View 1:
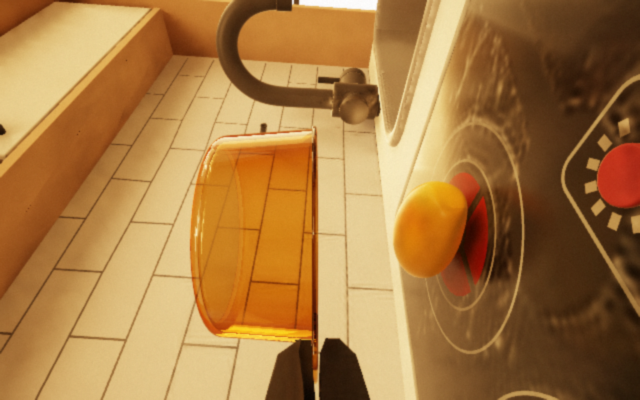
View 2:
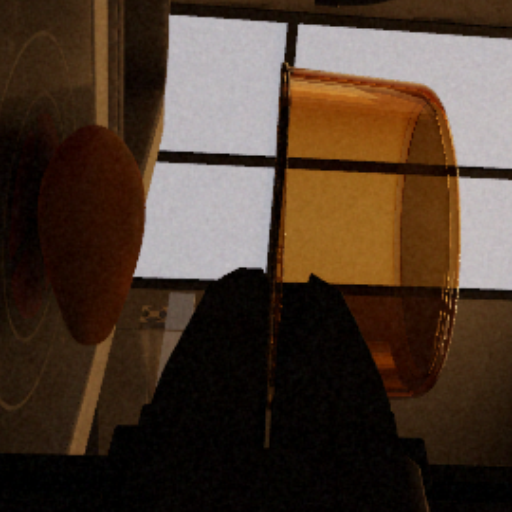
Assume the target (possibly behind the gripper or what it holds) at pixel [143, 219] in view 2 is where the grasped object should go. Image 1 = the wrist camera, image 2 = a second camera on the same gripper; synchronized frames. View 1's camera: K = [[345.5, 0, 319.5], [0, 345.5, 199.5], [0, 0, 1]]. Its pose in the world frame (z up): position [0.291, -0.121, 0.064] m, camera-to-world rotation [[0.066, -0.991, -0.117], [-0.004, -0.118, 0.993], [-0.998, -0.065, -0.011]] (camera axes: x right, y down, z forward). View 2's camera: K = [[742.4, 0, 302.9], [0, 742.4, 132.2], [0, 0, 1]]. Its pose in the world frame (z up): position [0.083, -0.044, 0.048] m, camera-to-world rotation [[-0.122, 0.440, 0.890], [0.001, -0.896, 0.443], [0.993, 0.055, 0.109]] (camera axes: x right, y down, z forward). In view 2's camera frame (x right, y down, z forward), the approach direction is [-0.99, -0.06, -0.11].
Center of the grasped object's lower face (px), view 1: [316, 233]
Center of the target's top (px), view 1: [395, 231]
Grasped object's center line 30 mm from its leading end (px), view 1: [242, 233]
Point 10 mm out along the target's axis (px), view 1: [371, 229]
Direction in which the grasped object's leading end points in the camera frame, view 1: [1.00, 0.00, 0.02]
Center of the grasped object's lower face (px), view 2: [273, 231]
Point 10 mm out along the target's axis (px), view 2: [184, 221]
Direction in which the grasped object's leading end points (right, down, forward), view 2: [-1.00, -0.04, -0.04]
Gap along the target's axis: 0.0326 m
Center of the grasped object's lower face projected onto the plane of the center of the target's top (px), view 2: [142, 225]
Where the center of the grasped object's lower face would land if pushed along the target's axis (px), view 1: [396, 238]
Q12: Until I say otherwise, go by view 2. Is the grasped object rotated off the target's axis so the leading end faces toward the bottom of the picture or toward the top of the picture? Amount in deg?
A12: 0 deg
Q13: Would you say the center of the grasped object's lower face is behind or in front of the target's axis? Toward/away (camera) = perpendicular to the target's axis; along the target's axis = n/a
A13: In front
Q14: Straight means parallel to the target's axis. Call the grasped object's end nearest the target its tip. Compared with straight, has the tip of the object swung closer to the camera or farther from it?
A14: farther
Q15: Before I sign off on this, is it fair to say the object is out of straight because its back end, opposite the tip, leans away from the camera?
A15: No
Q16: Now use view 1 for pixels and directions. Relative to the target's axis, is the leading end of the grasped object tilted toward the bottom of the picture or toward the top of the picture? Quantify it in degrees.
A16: Up, 4 deg
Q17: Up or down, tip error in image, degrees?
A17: Up 4°
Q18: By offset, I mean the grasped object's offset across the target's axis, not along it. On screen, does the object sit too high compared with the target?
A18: No
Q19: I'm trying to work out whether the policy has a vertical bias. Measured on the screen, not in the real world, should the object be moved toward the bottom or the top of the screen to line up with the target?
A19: Top
